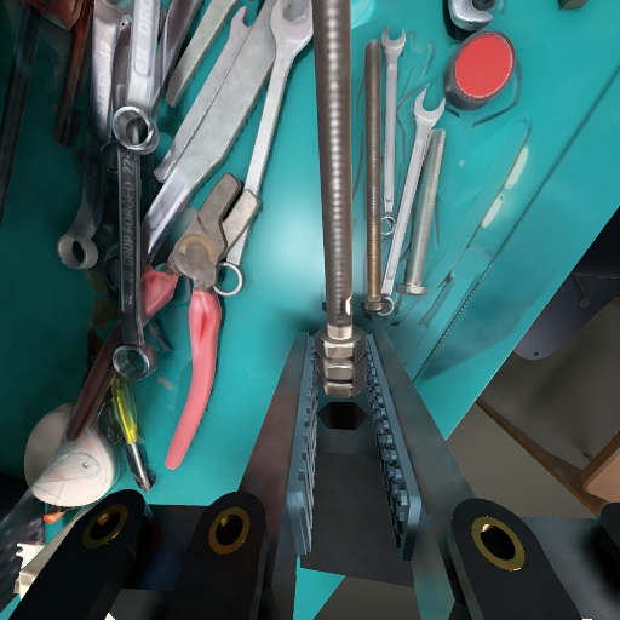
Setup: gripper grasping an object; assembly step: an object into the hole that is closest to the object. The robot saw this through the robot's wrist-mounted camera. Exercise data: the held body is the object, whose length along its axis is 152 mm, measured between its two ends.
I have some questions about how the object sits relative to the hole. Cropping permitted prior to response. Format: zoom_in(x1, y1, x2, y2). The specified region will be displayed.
zoom_in(220, 200, 500, 480)
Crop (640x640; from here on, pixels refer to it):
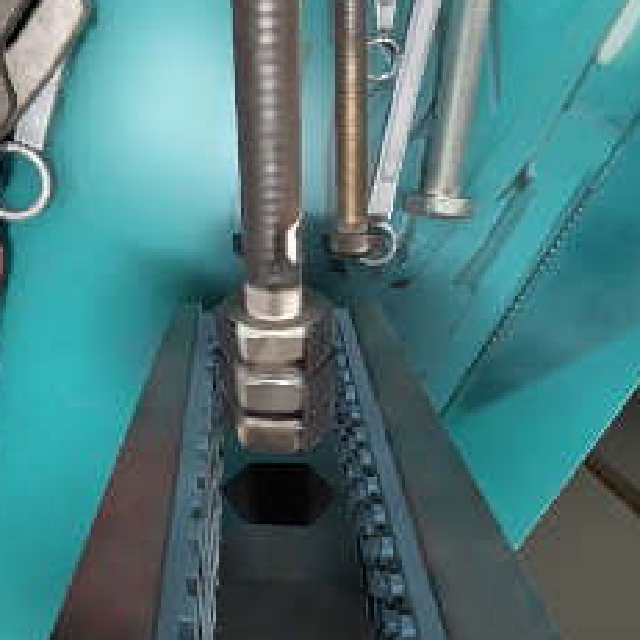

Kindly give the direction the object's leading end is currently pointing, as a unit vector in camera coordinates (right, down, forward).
[0.07, 0.91, 0.40]

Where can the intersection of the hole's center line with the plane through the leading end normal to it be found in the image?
(277, 421)

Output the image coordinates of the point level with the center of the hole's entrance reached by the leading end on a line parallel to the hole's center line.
(278, 491)

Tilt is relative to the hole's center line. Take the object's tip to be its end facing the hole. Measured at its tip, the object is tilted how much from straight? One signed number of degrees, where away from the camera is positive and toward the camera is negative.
+11°

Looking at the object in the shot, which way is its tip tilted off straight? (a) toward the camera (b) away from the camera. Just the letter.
b

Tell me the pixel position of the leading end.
(277, 421)

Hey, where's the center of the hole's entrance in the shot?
(278, 491)

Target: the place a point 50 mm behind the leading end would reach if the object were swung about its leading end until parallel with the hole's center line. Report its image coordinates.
(270, 125)

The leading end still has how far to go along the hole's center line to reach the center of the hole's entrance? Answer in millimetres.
14 mm

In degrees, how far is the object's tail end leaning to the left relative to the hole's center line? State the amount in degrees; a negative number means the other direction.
0

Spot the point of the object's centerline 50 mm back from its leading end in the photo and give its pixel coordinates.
(269, 133)
